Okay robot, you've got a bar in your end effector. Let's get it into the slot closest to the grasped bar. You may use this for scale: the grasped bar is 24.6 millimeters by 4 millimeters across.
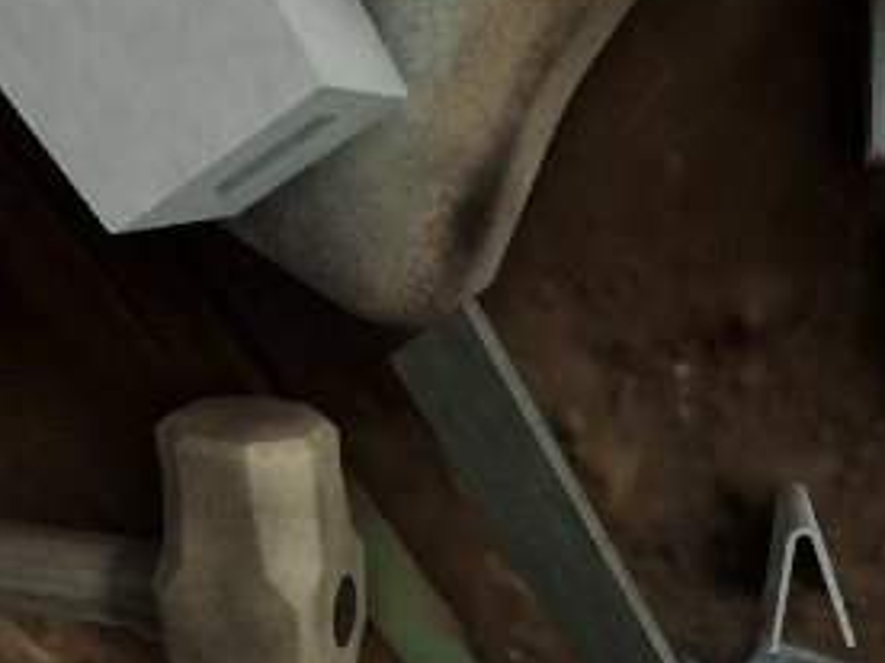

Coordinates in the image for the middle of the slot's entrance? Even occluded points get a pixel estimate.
(264, 160)

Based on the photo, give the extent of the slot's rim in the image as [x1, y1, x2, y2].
[191, 115, 339, 203]

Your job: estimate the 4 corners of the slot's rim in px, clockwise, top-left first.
(191, 203), (317, 115), (339, 116), (218, 200)

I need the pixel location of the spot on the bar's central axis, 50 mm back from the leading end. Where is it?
(559, 551)

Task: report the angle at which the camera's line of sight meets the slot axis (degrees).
78 degrees

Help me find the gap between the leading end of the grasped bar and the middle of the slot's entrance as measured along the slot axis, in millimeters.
34.9 mm

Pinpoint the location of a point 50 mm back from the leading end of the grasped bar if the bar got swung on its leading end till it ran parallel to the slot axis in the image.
(553, 541)

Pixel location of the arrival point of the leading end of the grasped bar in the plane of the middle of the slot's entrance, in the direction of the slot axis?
(313, 131)

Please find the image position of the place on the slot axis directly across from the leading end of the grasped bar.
(384, 352)

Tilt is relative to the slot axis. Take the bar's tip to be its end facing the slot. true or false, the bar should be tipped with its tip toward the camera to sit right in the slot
true

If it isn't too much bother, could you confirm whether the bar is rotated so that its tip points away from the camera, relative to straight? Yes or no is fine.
Yes

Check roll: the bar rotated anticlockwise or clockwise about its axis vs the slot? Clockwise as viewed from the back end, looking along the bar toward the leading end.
Anticlockwise

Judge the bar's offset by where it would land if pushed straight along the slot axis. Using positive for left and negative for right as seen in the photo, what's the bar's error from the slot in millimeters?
-9.5 mm

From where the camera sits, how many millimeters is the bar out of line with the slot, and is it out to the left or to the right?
9.5 mm, to the right

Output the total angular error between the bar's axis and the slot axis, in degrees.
10 degrees
